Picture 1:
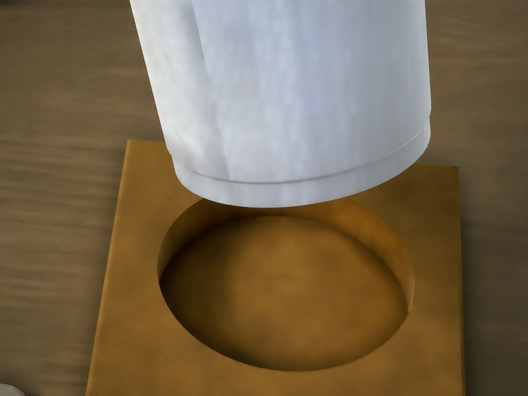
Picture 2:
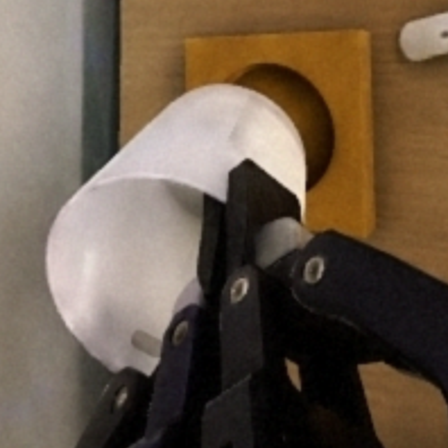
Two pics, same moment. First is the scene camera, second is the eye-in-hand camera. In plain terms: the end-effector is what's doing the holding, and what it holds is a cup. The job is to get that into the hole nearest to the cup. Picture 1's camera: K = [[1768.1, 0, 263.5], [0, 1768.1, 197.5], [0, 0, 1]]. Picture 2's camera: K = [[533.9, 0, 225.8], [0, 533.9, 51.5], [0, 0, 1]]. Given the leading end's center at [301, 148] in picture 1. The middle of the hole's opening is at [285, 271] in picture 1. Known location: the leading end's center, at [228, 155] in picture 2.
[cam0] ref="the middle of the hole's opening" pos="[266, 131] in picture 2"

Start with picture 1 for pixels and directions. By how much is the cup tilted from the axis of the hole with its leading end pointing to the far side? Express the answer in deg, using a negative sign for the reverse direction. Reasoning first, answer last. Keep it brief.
If it were straight, the cup would be seen about 47° from end-on
It's seen about 65° from end-on
Its rear end leans 65 - 47 = 18° to the far side, so its leading end points to the near side
Final answer: -18

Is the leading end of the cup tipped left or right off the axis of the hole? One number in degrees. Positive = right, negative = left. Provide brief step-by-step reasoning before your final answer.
Leading end at [301, 148]
30 mm back along its center line: [282, 36]
If it were straight, that would be at [311, 56]
The difference has a component of 30.2 px left
At about 4.2 px/mm, that's 30.2 / 4.2 = 7.2 mm
Its rear end leans asin(7.2 / 30) = 14° that way, so its leading end points right
Final answer: 14

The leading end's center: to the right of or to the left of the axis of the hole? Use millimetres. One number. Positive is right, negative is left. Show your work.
Leading end at [301, 148], hole at [285, 271]
Gap along the axis ≈ 38.9 mm
Pushed straight in, it lands at [290, 255]
Its miss has a component of 3.5 px right
Scale that way ≈ 3.81 px/mm
Offset = 3.5 / 3.81 = 0.9 mm
Final answer: 0.9

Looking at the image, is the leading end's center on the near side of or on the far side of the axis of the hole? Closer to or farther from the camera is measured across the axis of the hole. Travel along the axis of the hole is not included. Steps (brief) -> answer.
Picture 1: leading end at [301, 148], hole at [285, 271]
Picture 2: leading end at [228, 155], hole at [266, 131]
Let g be the gap along the axis, d the offset away from picture 1's camera, and s the offset to the right in picture 1
s ≈ 0.9 mm
In picture 1 it looks 30.8 mm out along the axis: 0.68 g + 0.73 d = 30.8
In picture 2 it looks 5.4 mm across the axis (down is positive): 0.96 d - 0.29 s = 5.4
Solving: g = 39.0 mm, d = 5.9 mm
Final answer: far side

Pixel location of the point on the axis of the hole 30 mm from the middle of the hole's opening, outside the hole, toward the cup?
[293, 190]

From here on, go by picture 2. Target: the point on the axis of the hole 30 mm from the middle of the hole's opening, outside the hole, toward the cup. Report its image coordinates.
[240, 138]

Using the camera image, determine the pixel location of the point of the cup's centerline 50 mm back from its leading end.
[197, 221]

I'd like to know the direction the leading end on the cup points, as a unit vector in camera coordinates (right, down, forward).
[0.21, -0.27, 0.94]

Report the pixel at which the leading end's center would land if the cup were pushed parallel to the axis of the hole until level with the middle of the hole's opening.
[265, 143]

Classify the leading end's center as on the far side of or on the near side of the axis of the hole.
far side

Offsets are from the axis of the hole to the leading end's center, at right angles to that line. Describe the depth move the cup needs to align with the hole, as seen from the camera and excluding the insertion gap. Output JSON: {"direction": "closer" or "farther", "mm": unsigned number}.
{"direction": "closer", "mm": 2.8}
